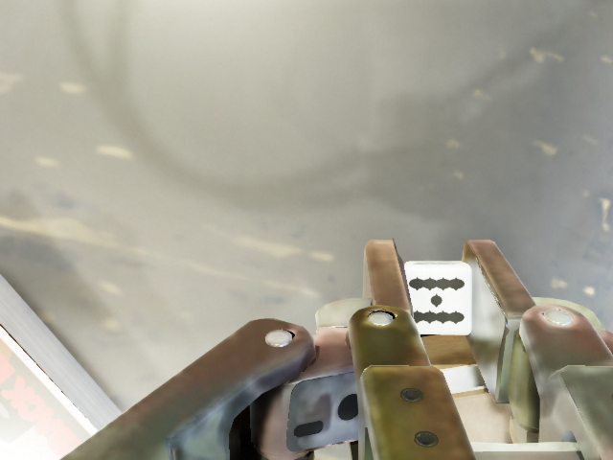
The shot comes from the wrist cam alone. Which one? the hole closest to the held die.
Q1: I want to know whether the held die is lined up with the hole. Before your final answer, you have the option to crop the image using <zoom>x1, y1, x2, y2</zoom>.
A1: <zoom>320, 220, 560, 460</zoom>
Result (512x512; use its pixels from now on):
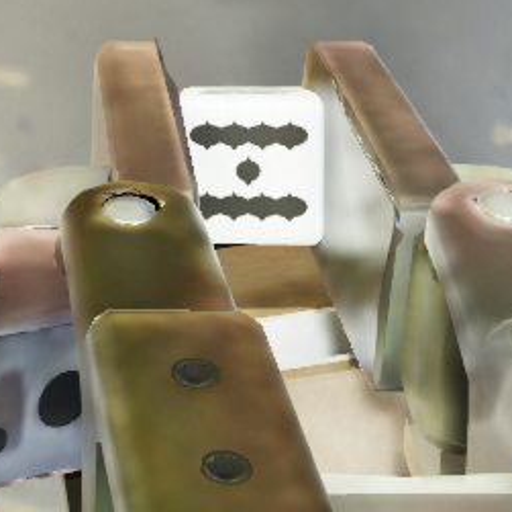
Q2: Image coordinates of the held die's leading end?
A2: (247,233)
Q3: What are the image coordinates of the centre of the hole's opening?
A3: (302,337)
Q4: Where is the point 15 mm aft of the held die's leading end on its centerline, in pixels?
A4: (246,98)
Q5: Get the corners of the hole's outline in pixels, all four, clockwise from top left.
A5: (211,329), (362,306), (403,345), (235,371)
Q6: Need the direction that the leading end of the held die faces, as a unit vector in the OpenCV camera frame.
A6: [0.01, 1.00, 0.02]
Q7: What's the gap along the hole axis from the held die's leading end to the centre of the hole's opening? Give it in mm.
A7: 12.3 mm
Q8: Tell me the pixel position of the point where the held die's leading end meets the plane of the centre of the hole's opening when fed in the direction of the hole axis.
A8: (264,342)
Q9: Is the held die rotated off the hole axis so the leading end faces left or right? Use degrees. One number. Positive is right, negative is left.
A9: -8
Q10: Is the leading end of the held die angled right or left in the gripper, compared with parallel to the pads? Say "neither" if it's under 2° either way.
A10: neither
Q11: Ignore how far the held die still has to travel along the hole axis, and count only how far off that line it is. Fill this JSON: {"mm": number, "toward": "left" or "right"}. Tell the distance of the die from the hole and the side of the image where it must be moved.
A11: {"mm": 4.1, "toward": "right"}
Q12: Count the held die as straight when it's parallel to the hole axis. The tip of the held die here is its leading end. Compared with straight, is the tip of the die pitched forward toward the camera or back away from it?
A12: The tip is pitched forward toward the camera.
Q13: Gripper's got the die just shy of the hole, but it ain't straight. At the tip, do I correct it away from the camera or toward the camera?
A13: Away
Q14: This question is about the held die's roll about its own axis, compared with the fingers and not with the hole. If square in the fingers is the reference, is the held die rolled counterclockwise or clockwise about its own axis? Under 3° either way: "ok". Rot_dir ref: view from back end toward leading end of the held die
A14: clockwise
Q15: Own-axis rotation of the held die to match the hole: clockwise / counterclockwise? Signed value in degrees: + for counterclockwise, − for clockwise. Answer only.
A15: 9
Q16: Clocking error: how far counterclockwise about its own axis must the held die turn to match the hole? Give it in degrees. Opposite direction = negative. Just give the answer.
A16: 9
